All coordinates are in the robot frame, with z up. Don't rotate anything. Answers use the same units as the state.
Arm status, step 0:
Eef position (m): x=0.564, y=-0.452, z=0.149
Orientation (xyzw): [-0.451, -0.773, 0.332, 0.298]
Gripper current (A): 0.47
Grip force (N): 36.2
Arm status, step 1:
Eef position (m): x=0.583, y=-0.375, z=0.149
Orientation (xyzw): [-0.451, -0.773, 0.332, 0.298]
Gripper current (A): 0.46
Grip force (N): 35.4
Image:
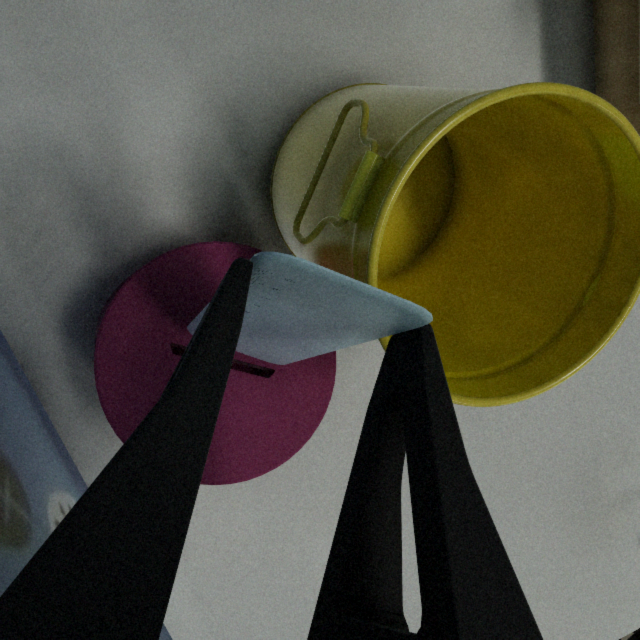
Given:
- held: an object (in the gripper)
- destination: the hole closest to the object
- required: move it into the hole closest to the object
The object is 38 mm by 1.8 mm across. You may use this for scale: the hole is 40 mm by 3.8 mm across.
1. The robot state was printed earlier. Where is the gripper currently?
x=0.583, y=-0.375, z=0.149
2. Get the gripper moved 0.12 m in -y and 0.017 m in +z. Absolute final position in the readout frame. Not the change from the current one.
x=0.583, y=-0.495, z=0.166
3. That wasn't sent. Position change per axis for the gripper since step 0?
x=0.019, y=0.077, z=0.000
